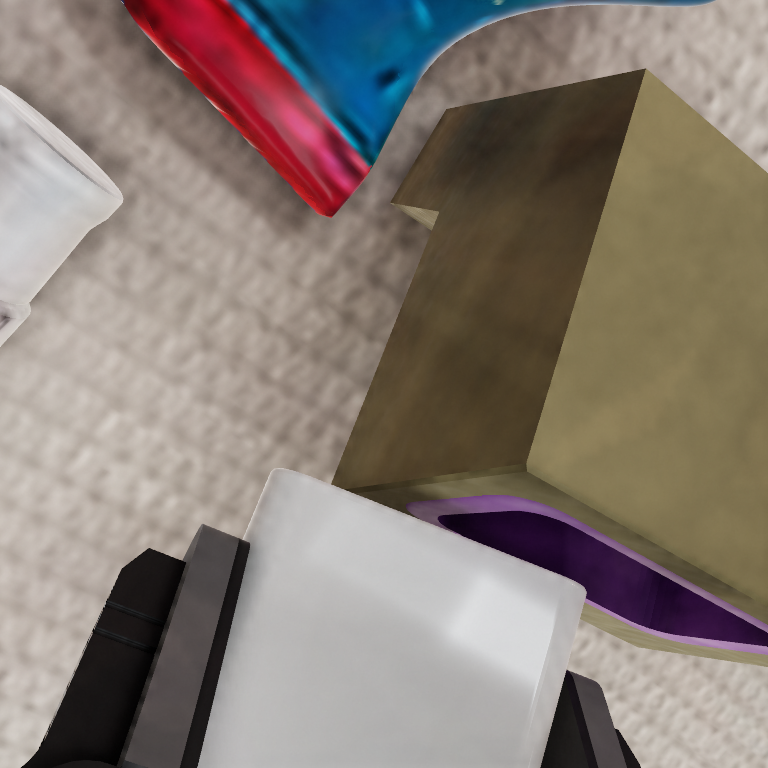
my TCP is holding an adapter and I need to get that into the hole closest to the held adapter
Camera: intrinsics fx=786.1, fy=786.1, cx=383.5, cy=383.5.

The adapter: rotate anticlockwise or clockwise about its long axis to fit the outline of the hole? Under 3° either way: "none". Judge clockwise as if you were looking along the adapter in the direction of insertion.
Clockwise
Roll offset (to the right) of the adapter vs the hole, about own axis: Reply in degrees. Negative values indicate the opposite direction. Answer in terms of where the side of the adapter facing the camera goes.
-18
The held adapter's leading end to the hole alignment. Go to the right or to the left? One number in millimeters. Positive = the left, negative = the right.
-28
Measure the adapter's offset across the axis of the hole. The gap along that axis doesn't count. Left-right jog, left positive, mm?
-28 mm
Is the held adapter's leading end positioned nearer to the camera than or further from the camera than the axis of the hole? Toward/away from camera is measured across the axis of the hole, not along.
Nearer
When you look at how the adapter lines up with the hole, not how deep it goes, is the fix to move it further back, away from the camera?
Yes
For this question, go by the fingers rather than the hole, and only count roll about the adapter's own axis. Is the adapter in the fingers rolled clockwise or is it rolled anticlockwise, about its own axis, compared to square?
Anticlockwise
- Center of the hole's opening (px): (606, 581)
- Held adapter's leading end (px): (419, 534)
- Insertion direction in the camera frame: [0.34, -0.87, 0.36]
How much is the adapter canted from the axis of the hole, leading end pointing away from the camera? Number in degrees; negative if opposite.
-3
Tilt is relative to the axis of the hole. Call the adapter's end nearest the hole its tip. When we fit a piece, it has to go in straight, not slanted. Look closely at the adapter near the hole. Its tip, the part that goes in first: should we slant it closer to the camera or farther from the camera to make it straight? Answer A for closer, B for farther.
B
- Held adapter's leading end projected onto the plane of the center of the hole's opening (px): (425, 515)
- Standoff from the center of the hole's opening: 3 mm
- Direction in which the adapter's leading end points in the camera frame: [0.34, -0.89, 0.31]
